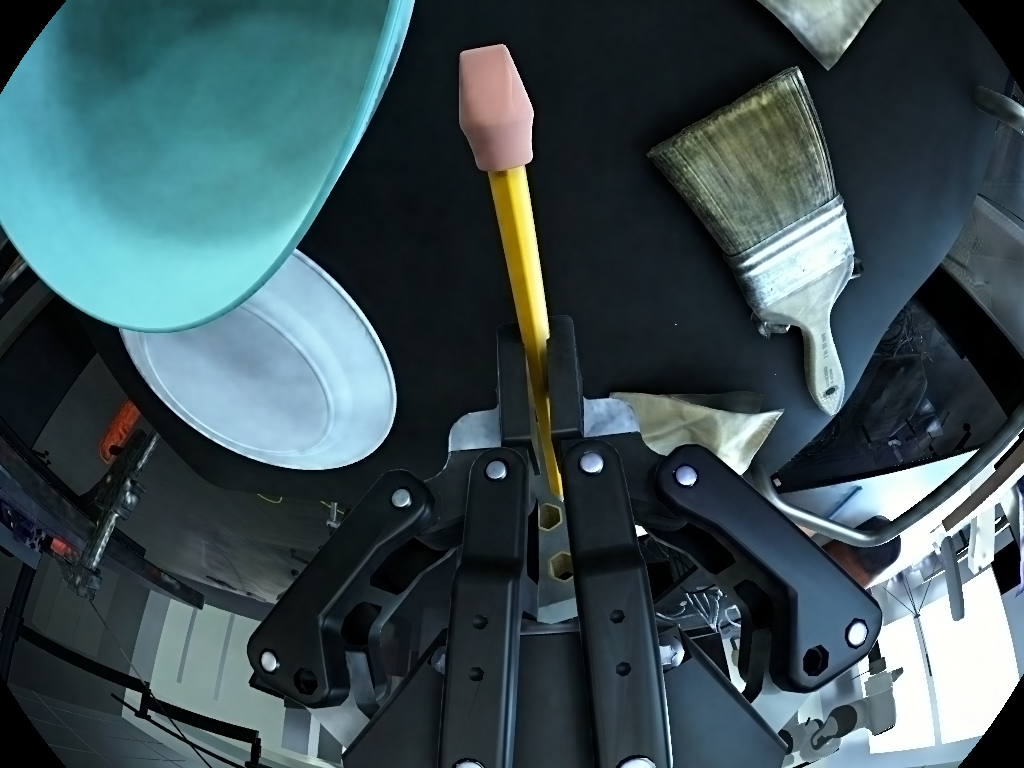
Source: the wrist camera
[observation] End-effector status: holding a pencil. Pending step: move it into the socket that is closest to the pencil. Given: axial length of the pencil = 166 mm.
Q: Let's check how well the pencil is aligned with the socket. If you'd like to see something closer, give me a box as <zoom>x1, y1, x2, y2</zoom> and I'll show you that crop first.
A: <zoom>510, 460, 610, 560</zoom>
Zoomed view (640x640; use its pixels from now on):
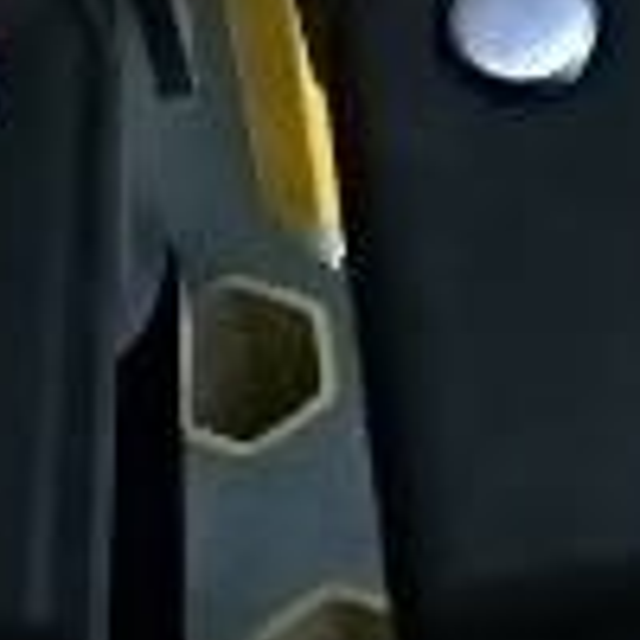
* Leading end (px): (328, 266)
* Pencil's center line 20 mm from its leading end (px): (309, 133)
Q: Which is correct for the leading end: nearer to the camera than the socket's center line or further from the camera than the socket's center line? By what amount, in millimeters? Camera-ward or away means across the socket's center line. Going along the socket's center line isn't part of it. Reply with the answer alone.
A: 2 mm further
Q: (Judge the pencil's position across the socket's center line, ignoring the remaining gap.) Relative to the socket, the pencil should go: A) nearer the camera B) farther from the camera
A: A
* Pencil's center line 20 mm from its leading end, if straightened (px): (300, 122)
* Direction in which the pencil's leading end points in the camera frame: [0.16, 0.66, 0.73]
